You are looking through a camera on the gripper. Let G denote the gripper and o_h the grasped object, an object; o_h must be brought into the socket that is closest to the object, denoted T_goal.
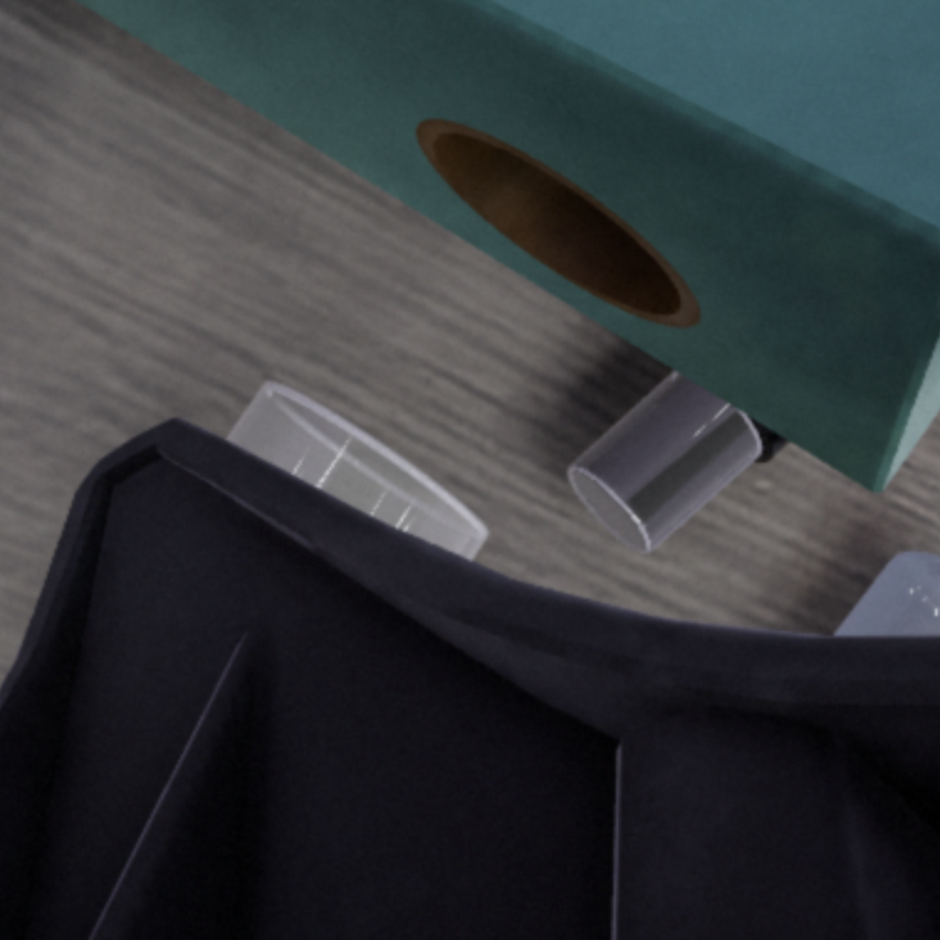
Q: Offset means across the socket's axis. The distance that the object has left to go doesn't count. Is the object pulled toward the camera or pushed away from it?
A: pushed
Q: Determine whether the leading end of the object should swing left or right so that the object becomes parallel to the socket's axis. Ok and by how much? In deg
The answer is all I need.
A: right, 2.9°
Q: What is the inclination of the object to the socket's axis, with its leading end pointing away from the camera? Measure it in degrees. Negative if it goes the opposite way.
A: 3.7
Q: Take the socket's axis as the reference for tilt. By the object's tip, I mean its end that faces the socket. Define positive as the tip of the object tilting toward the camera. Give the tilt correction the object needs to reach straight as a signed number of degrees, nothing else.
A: 3.7
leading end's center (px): (375, 456)
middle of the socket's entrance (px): (552, 225)
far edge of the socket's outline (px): (532, 251)
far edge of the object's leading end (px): (368, 467)
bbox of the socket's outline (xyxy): [432, 132, 680, 315]
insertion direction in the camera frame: [0.61, -0.79, 0.09]
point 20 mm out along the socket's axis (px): (430, 388)
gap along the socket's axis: 28.4 mm
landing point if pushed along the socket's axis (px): (547, 227)
